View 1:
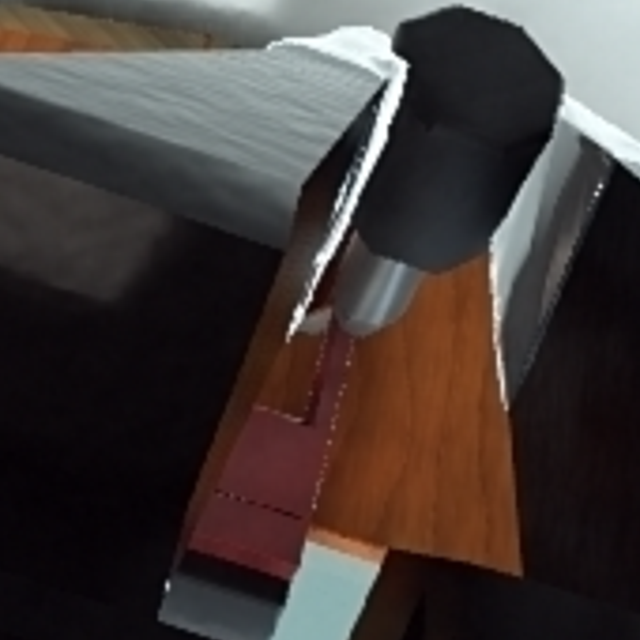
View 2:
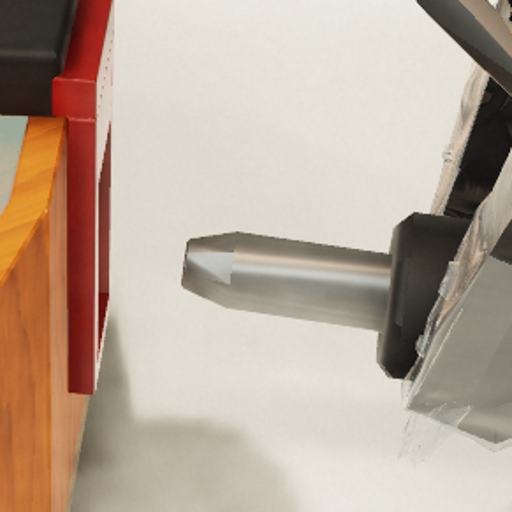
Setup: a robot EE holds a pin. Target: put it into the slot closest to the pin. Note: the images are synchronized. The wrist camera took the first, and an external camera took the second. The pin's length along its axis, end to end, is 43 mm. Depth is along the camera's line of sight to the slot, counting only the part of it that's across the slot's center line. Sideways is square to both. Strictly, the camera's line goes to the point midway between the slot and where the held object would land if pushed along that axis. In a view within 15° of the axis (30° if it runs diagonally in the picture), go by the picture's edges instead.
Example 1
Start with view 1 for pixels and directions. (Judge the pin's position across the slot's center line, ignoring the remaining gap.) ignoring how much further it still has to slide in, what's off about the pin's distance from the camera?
it's too close
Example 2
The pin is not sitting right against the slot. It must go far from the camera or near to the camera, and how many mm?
Far from the camera, by 2.5 mm.
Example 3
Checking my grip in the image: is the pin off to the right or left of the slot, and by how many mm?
Right, 7.1 mm
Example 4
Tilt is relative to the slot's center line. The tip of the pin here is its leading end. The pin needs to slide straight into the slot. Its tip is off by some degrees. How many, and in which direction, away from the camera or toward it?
4 degrees, toward the camera.
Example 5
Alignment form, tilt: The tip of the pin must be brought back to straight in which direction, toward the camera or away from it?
The tip must be brought back 4° away from the camera.
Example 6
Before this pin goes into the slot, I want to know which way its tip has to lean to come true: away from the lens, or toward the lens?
Away from the lens
